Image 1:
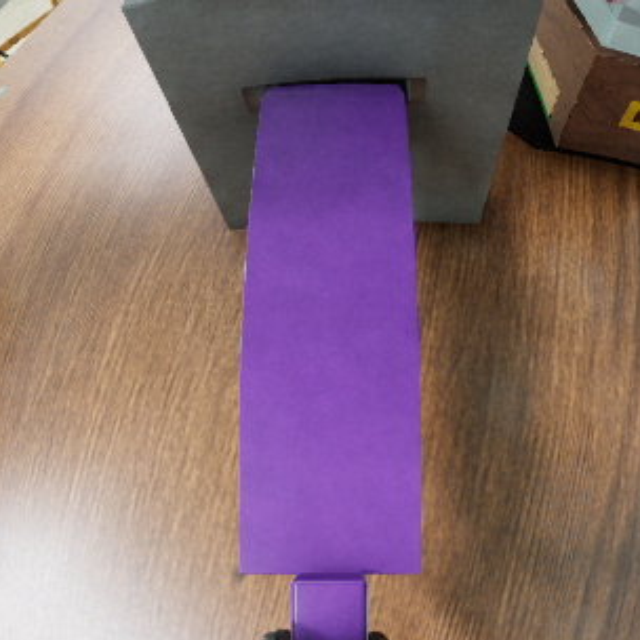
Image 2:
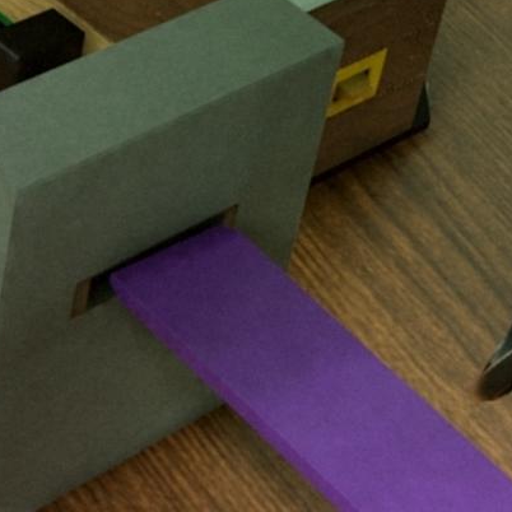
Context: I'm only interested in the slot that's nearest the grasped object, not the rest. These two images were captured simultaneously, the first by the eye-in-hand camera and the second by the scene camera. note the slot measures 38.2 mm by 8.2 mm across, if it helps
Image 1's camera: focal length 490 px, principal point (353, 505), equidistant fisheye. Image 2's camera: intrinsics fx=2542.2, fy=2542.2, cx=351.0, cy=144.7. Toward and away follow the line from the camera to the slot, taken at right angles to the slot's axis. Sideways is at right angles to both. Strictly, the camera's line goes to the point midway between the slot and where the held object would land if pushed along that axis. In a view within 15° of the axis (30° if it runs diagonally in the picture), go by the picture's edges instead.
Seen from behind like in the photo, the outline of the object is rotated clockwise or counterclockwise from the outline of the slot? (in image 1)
clockwise
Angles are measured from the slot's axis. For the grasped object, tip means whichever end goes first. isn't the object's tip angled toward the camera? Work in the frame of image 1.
yes
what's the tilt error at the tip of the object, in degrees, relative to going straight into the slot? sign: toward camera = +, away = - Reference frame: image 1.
+5°
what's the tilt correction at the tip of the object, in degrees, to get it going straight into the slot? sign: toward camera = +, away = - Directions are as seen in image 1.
-5°
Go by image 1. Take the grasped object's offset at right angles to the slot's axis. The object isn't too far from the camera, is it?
No, it isn't.
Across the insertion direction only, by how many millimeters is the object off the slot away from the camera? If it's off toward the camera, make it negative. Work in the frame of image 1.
-4 mm
